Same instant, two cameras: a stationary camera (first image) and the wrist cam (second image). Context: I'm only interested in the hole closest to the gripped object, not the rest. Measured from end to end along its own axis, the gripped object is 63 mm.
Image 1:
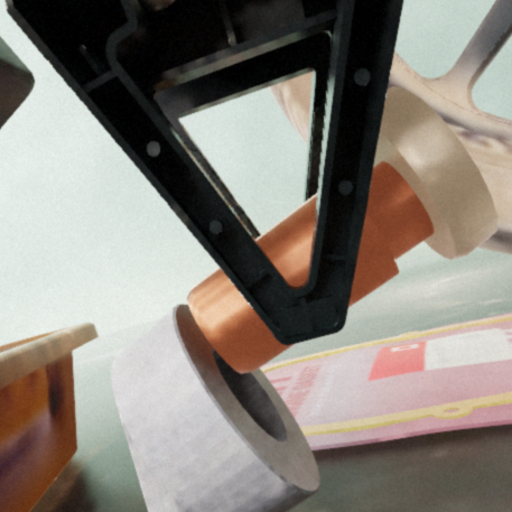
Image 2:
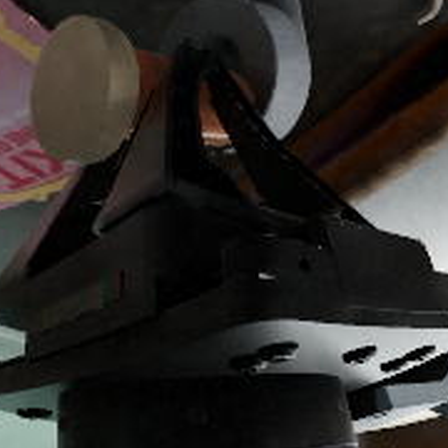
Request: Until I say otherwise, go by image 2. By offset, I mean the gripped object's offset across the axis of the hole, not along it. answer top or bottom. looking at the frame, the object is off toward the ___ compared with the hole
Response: bottom
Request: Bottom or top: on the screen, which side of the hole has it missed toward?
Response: bottom
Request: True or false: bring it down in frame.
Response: False
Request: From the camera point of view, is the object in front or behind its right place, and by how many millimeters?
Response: In front, 13.2 mm
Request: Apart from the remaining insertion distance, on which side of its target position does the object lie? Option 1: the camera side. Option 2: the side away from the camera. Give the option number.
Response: 1
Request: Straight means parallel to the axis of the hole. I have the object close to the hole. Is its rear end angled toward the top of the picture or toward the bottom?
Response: Top
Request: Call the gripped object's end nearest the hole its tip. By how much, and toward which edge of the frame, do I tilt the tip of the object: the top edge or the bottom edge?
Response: 2° toward the top edge
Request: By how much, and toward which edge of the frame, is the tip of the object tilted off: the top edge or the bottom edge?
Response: 2° toward the bottom edge
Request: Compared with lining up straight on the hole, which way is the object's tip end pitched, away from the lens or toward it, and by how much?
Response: Toward the lens, 2°
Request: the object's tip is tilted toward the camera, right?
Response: yes
